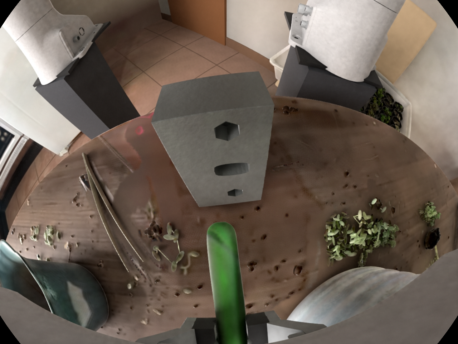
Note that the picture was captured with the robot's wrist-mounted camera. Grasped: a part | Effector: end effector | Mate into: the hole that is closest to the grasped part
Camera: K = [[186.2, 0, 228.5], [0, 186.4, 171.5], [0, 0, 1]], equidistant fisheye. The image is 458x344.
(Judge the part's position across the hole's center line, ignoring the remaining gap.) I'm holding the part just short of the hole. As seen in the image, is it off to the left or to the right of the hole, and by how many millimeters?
To the left, 9.6 mm
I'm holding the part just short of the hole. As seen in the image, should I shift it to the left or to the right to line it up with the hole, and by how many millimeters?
To the right, 9.6 mm
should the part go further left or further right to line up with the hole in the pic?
further right
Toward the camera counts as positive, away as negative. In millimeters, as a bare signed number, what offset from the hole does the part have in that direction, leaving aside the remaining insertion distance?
-3.1
